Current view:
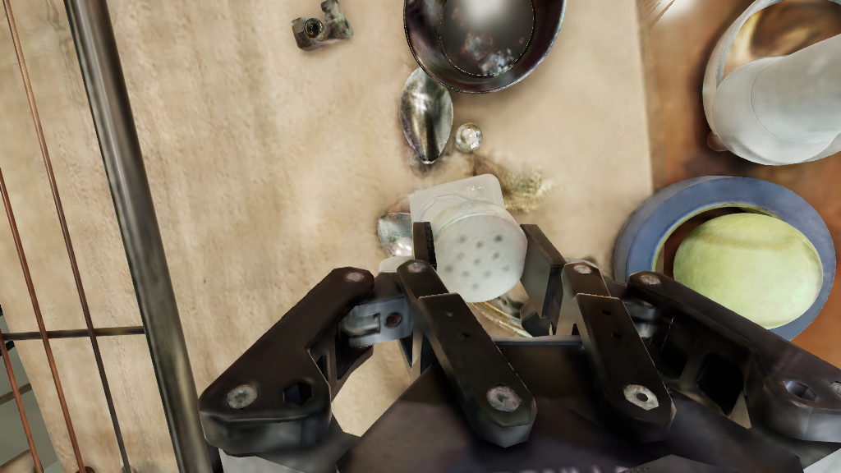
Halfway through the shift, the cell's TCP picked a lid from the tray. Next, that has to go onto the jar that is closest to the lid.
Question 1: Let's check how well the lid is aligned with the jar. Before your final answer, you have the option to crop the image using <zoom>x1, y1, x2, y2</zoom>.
<zoom>360, 130, 580, 350</zoom>
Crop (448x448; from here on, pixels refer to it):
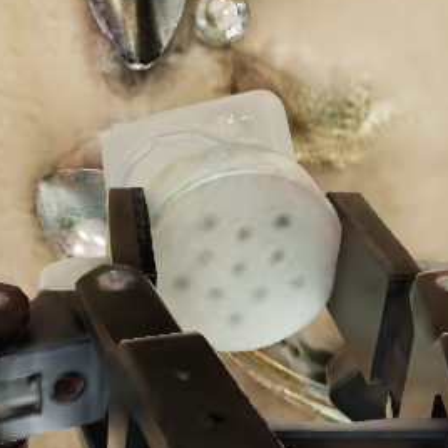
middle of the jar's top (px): (182, 211)
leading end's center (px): (226, 231)
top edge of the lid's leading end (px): (232, 137)
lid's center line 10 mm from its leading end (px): (235, 252)
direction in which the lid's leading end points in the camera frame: [-0.06, -0.40, 0.92]
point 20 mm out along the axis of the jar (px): (168, 229)
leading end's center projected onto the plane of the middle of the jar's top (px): (230, 222)
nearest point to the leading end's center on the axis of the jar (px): (175, 219)
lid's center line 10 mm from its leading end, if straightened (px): (221, 241)

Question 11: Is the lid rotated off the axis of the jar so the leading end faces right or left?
left

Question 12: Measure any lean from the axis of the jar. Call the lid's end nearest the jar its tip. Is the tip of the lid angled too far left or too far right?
Too far left

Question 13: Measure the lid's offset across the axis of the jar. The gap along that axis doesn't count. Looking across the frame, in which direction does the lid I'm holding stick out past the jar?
To the right.

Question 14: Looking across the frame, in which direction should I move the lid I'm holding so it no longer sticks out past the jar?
To the left.

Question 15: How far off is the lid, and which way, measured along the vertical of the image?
2.1 mm toward the bottom

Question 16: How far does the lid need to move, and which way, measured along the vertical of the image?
2.1 mm toward the top

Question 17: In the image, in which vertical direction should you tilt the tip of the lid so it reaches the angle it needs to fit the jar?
Down

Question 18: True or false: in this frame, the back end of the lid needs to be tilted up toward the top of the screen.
True
